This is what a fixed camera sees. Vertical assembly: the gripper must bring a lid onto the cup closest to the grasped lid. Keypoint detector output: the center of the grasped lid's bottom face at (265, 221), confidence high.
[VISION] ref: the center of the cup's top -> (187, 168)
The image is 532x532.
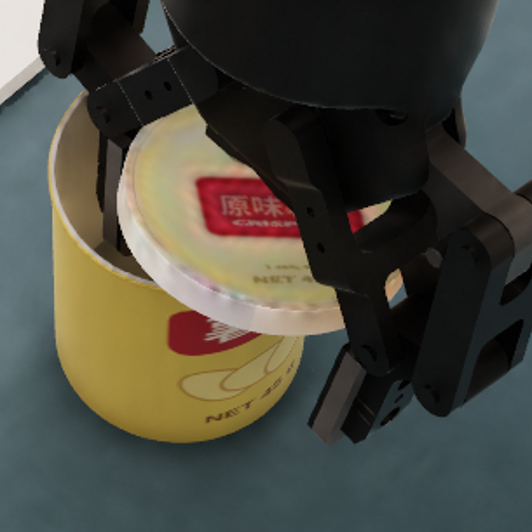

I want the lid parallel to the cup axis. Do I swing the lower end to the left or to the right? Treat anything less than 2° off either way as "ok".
right

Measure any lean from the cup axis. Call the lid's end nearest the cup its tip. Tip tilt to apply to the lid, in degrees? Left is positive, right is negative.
-9°

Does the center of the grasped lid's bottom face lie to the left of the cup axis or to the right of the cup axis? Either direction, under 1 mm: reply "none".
right

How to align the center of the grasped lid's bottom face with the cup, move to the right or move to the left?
left

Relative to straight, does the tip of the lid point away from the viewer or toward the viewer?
toward

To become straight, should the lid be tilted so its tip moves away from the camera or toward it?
It should be tilted so its tip moves away from the camera.

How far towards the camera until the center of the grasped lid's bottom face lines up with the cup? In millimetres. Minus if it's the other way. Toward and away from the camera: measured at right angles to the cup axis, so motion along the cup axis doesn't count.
-20.4

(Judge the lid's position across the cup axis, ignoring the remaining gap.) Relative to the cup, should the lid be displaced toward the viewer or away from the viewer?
Away from the viewer
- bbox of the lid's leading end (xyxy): [117, 113, 411, 335]
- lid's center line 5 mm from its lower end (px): (269, 206)
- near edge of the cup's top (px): (177, 292)
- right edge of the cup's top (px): (327, 178)
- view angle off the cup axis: 30°
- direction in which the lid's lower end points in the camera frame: [-0.18, 0.69, 0.71]
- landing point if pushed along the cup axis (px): (263, 248)
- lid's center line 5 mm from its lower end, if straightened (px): (266, 210)
